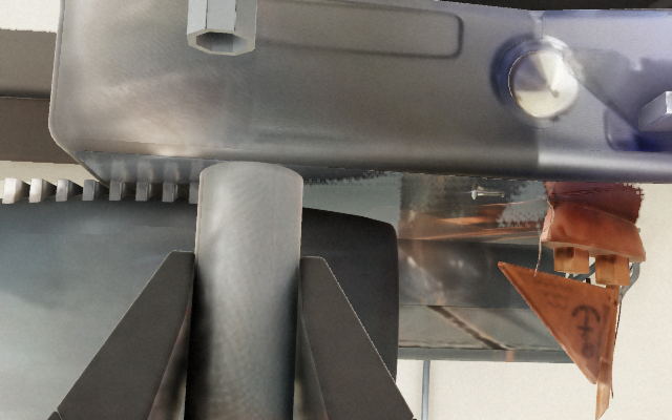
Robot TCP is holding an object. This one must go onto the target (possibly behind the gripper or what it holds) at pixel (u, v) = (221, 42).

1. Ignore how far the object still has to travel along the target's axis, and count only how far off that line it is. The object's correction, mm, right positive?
-6.5 mm
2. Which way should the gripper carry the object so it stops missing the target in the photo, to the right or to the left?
It should carry it to the left.
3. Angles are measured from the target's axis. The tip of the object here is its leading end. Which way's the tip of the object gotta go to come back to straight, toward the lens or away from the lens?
Toward
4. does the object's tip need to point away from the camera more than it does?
no
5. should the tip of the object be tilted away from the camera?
no
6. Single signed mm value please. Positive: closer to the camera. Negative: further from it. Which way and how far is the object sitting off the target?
7.3
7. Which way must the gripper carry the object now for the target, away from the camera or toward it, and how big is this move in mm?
Away from the camera, 7.3 mm.
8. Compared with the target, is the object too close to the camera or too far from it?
Too close
